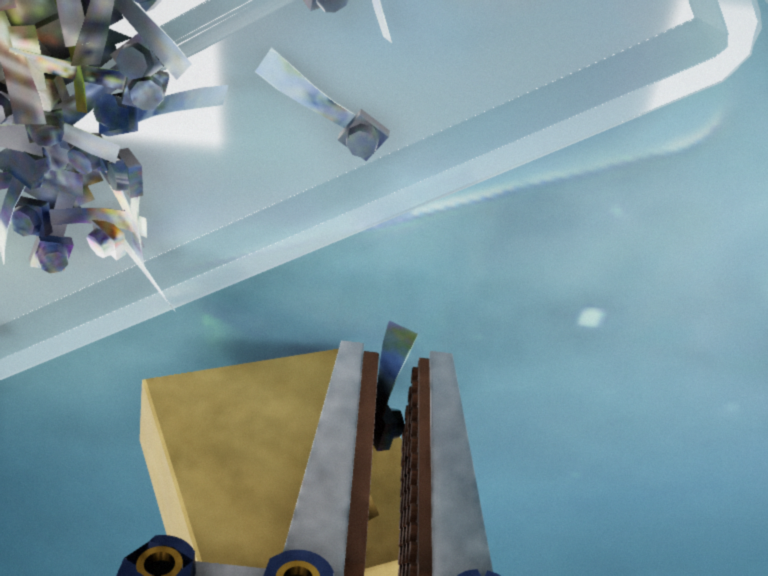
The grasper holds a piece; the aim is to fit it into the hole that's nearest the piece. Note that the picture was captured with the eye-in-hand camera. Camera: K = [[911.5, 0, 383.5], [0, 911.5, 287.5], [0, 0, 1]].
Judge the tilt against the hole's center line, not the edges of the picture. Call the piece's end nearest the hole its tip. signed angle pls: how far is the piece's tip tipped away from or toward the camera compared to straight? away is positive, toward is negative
-5°
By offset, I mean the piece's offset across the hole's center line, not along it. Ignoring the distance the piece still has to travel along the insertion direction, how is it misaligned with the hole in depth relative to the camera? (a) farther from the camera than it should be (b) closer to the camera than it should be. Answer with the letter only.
a
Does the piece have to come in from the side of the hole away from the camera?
Yes
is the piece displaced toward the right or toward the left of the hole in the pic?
toward the right
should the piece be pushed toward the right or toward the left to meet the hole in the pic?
toward the left
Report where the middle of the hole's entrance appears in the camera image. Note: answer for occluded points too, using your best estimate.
[344, 500]
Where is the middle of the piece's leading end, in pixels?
[381, 437]
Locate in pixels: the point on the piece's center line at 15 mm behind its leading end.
[397, 382]
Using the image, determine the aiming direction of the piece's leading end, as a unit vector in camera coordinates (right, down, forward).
[-0.21, 0.80, 0.56]
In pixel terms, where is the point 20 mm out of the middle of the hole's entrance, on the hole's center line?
[361, 438]
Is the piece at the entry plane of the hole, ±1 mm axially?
no
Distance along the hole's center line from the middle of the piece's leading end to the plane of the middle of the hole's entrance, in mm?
16.5 mm
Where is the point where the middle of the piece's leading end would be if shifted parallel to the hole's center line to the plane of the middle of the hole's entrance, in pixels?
[366, 487]
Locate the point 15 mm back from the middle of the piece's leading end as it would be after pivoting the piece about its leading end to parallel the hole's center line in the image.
[396, 386]
